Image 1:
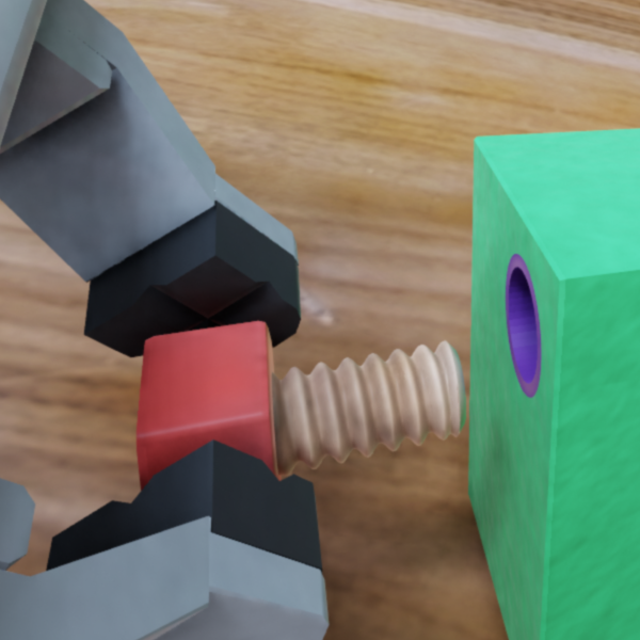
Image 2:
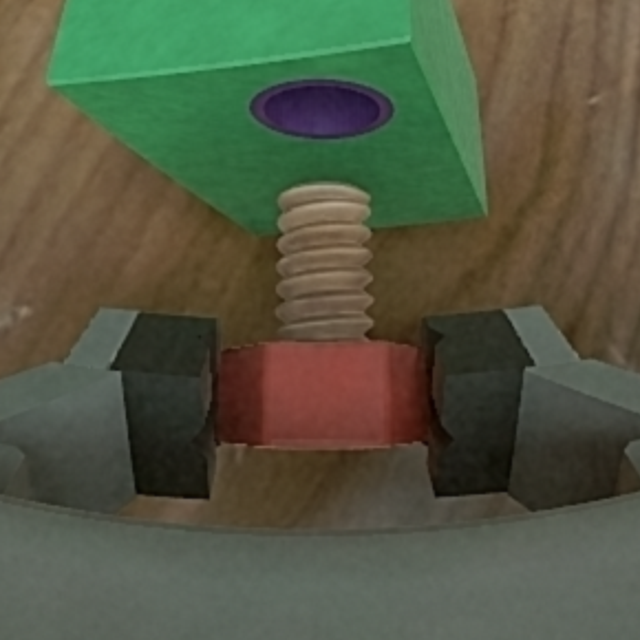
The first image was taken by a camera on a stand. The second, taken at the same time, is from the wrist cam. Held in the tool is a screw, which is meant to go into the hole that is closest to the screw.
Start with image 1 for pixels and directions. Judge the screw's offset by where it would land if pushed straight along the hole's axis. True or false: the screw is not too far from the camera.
False
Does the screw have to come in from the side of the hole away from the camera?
Yes
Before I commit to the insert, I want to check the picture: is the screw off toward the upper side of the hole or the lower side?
It's off toward the lower side in the picture.
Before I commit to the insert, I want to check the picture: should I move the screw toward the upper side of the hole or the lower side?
Move it toward the upper side in the picture.
